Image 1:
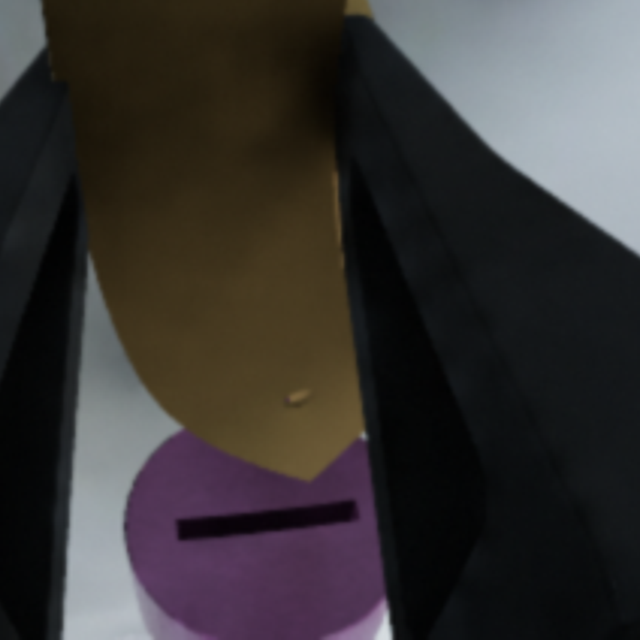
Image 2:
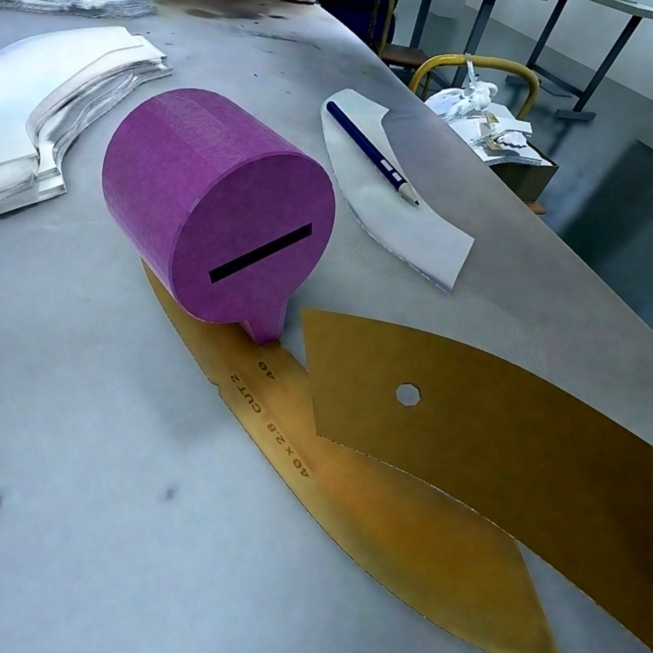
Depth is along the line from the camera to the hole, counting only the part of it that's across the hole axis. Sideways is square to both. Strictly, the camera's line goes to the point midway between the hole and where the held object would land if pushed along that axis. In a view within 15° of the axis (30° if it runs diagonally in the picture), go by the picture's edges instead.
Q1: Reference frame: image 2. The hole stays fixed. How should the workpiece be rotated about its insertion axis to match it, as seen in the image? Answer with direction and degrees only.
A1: clockwise 11 degrees

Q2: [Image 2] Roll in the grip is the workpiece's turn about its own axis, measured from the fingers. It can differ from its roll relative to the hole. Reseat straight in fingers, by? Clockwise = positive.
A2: +17°

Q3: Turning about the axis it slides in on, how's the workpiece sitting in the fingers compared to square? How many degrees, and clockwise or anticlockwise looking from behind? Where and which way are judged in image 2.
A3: 17 degrees anticlockwise

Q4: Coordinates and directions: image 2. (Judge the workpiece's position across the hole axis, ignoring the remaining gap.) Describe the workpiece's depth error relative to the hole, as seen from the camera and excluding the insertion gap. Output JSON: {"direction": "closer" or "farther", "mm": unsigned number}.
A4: {"direction": "closer", "mm": 5}

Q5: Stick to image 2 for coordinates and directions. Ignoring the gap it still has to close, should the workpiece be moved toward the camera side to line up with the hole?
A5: No

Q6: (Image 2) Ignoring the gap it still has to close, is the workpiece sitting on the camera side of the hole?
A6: Yes

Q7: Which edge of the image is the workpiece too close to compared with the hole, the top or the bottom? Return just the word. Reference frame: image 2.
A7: bottom
